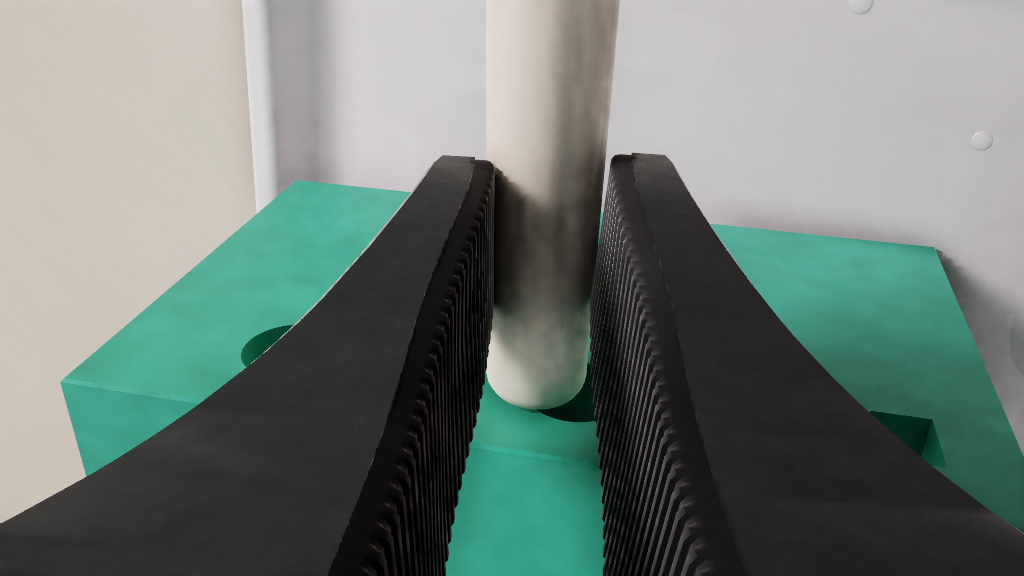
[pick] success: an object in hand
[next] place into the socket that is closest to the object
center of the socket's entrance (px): (575, 390)
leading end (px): (535, 382)
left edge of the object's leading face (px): (488, 379)
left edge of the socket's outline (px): (523, 387)
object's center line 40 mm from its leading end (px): (546, 137)
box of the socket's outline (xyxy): [523, 361, 627, 422]
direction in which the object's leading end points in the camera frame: [-0.02, 0.80, 0.60]
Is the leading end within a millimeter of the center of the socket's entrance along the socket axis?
yes
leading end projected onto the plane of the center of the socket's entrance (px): (535, 387)
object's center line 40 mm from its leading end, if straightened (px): (544, 120)
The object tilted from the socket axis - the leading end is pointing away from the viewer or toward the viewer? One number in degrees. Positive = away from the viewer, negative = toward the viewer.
8
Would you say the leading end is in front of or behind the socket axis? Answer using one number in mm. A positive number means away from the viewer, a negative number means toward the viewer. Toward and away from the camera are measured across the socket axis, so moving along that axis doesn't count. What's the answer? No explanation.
0.3
